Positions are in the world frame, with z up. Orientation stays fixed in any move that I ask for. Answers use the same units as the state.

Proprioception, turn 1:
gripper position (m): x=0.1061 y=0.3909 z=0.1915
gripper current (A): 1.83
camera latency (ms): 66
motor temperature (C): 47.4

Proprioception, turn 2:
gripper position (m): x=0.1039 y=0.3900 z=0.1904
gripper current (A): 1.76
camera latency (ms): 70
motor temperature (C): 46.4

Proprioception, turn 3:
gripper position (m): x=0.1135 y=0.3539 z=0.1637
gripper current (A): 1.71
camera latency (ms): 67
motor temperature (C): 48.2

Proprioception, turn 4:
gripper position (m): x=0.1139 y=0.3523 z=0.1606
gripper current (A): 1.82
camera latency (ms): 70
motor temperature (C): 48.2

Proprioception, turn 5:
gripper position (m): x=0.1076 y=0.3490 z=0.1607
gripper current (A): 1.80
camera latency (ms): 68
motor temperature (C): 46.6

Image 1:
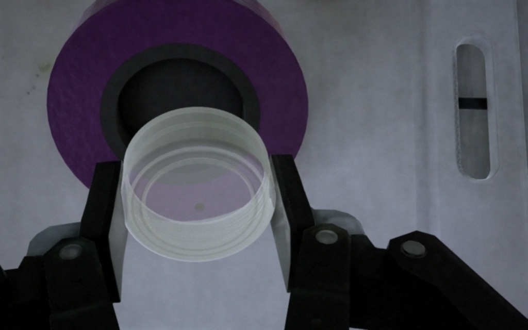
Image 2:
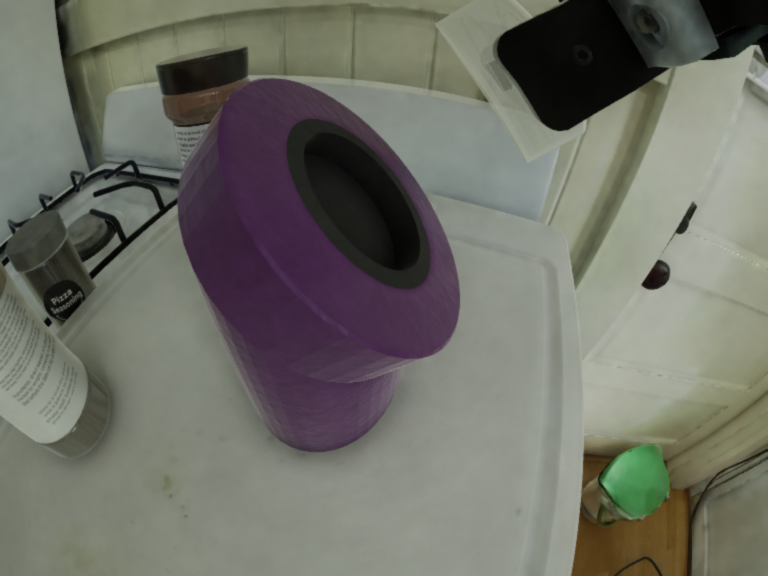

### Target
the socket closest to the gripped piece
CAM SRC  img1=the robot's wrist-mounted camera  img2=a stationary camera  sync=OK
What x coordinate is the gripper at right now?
0.1076
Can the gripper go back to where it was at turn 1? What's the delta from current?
x=-0.0015 y=0.0419 z=0.0308
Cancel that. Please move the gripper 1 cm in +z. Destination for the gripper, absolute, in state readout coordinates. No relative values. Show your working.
Now at x=0.1076 y=0.3490 z=0.1607
Move by x=0.0000 y=0.0000 z=0.0100
x: 0.1076 + 0.0000 = 0.1076
y: 0.3490 + 0.0000 = 0.3490
z: 0.1607 + 0.0100 = 0.1707
Answer: x=0.1076 y=0.3490 z=0.1707
